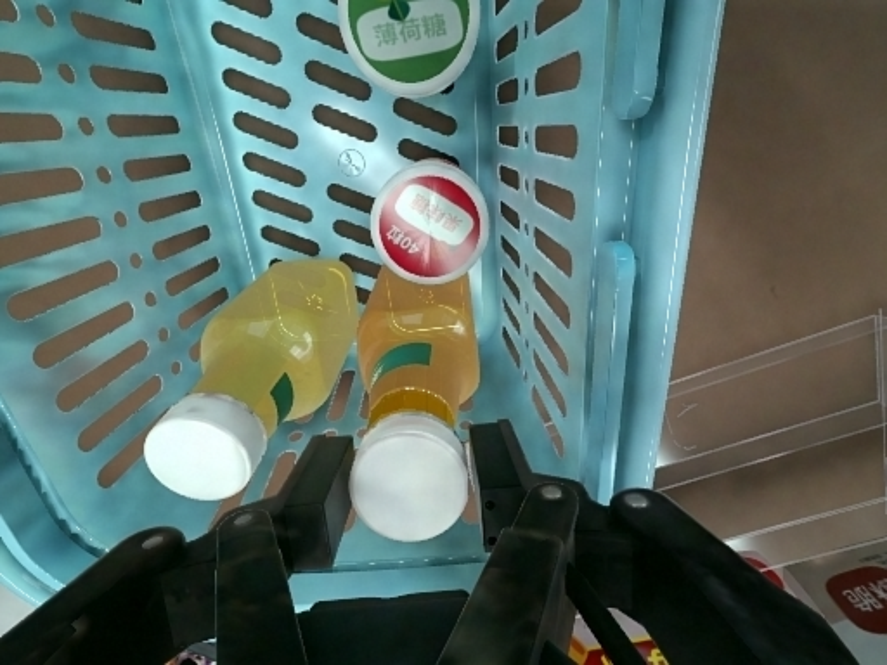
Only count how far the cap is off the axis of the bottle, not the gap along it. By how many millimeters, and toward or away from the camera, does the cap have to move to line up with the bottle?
1.7 mm toward the camera.
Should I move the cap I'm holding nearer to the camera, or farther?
I should move it nearer.
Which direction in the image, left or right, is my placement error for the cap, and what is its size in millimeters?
Right, 1.6 mm
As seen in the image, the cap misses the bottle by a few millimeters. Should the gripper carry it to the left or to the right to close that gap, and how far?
To the left, 1.6 mm
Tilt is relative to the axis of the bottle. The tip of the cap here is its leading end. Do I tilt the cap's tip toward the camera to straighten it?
Yes.
